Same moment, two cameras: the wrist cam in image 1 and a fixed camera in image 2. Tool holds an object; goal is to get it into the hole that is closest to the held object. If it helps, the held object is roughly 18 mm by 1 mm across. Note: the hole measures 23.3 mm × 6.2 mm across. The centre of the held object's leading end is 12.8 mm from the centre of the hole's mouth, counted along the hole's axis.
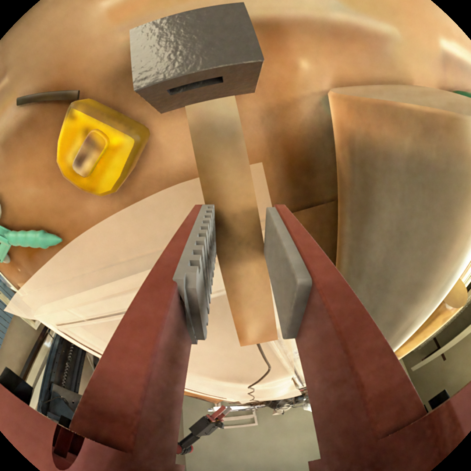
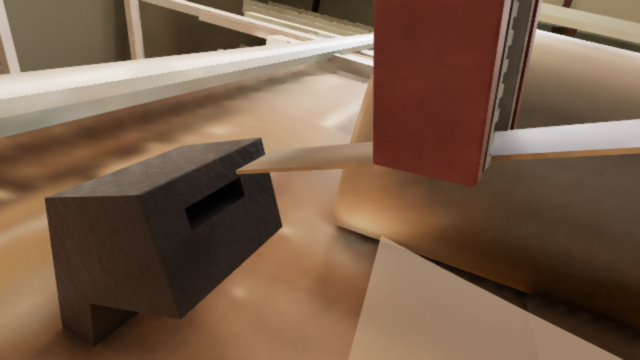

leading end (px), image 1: (209, 100)
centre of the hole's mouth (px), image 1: (195, 85)
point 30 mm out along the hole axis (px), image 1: (209, 151)
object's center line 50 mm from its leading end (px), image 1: (237, 234)
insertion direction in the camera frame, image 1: [-0.20, -0.95, -0.25]
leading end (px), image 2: (256, 161)
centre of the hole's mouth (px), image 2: (217, 201)
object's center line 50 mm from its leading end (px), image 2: (455, 147)
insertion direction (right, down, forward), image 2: [-0.89, 0.04, 0.45]
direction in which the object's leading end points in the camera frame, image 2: [-0.89, 0.03, 0.46]
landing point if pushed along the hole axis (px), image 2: (219, 163)
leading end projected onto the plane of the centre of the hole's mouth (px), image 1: (203, 72)
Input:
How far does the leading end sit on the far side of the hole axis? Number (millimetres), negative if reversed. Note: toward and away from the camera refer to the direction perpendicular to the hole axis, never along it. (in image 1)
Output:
-9.7
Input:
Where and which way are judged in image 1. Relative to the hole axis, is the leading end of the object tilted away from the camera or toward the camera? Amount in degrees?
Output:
0.0°
